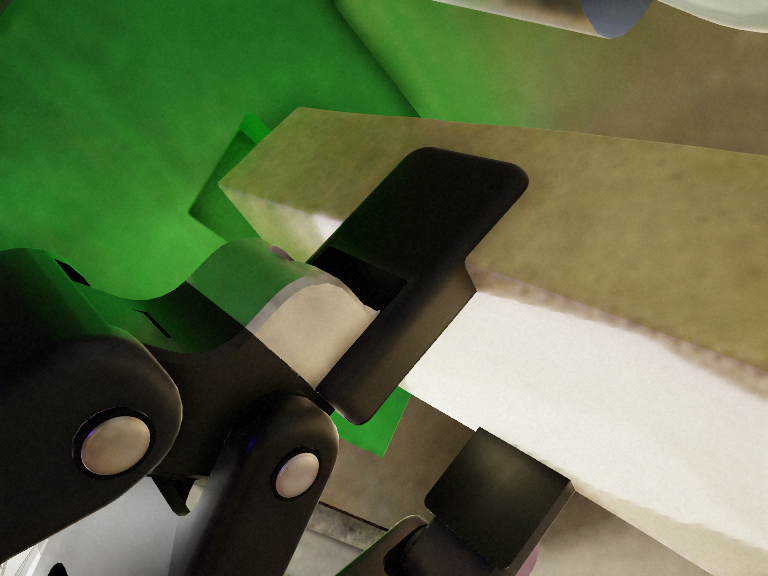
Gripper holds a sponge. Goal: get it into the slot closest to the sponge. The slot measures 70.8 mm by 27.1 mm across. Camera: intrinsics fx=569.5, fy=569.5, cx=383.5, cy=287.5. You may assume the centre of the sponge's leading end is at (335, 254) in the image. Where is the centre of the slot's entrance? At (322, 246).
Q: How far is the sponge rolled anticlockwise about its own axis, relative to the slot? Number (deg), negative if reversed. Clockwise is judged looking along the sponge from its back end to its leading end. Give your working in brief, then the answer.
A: Across its leading end, its midline runs from (302, 290) to (367, 219)
Matched to the slot, that would run from (308, 295) to (362, 213)
So it's rolled about 12° clockwise
So: -12
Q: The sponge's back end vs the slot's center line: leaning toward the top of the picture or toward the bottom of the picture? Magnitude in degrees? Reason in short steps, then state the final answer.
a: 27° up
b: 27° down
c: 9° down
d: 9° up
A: Leading end at (335, 254)
50 mm back along its center line: (504, 324)
If it were straight, that would be at (518, 285)
The difference has a component of 41.1 px toward the bottom of the picture
At about 5.59 px/mm, that's 41.1 / 5.59 = 7.4 mm
Its back end leans asin(7.4 / 50) = 9° that way, so its leading end points toward the top of the picture
So: c
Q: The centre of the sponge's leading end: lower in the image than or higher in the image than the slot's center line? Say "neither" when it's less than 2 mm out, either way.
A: neither
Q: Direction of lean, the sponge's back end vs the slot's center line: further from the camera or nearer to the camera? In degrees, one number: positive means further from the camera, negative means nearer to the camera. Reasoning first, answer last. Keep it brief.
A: If it were straight, the sponge would be seen about 42° from end-on
It's seen about 40° from end-on
Its back end leans 42 - 40 = 2° nearer to the camera, so its leading end points further from the camera
So: -2
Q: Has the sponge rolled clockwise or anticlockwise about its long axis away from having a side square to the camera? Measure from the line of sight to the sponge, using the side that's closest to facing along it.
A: Clockwise
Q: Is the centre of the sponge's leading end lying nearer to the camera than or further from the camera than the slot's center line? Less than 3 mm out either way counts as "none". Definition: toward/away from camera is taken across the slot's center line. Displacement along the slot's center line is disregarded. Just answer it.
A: Nearer
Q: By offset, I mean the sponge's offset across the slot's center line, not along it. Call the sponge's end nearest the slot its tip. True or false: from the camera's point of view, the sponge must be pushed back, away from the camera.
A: True
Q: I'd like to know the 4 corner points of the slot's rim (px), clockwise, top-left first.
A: (249, 109), (415, 268), (377, 348), (185, 212)
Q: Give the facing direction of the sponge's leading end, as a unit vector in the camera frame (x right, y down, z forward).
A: [-0.66, -0.29, 0.69]
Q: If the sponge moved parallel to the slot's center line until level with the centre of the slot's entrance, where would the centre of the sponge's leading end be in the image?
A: (308, 249)
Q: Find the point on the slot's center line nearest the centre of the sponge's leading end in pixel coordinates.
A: (349, 250)
